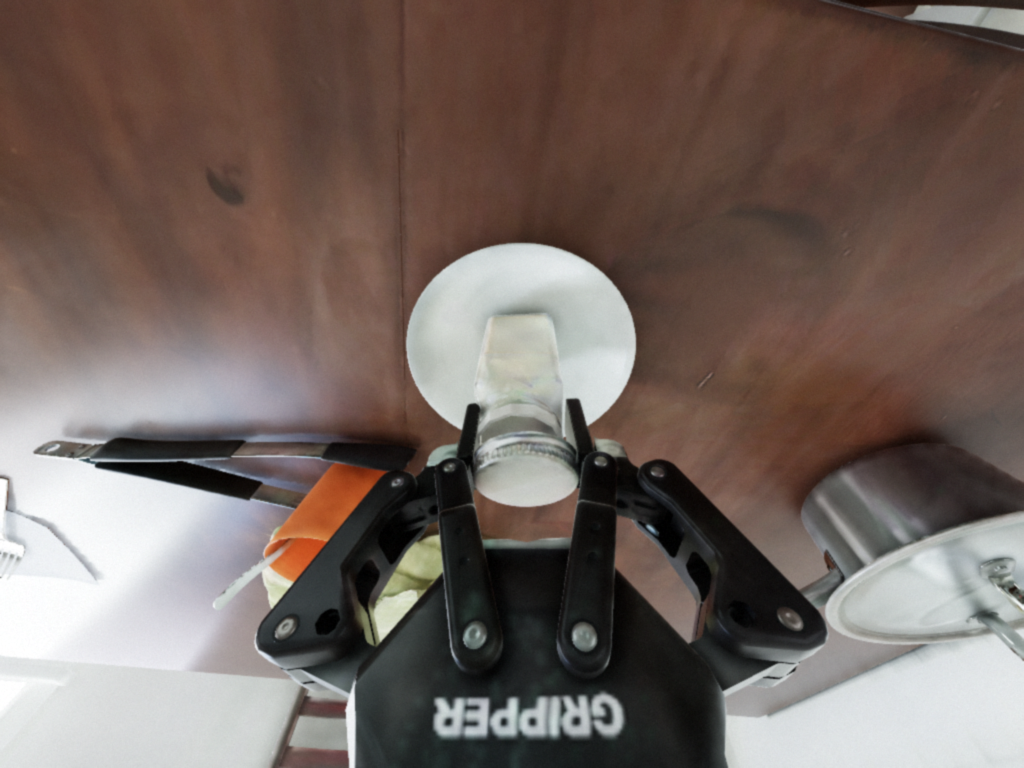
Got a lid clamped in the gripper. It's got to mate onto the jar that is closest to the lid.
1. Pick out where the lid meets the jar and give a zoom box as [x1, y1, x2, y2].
[430, 370, 610, 550]
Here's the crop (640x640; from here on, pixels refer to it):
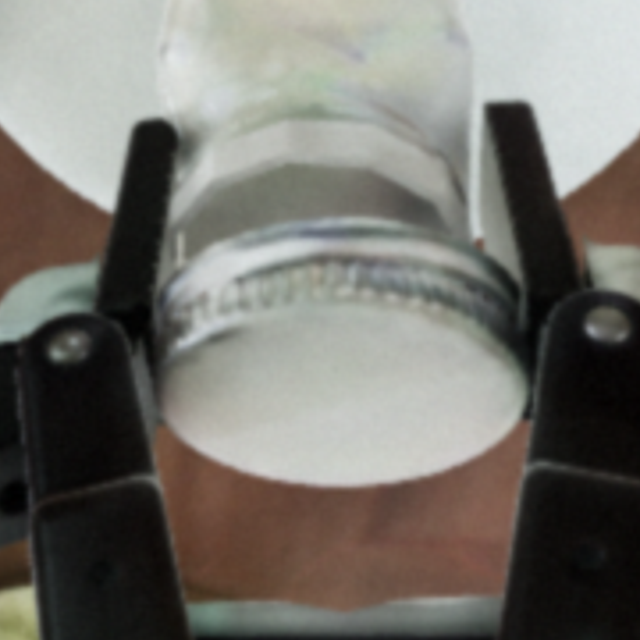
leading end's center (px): (340, 327)
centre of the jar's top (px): (317, 273)
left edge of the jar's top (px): (162, 272)
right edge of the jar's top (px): (473, 274)
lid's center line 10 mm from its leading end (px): (341, 404)
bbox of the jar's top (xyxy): [164, 153, 473, 378]
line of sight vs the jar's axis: 45 degrees
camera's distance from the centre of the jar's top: 15.1 cm
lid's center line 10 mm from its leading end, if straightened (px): (340, 395)
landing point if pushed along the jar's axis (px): (339, 282)

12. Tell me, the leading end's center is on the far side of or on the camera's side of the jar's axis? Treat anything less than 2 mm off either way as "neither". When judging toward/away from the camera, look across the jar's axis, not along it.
neither

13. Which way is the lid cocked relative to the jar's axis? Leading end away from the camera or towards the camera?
towards

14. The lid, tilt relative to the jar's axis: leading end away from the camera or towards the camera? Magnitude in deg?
towards, 11 degrees
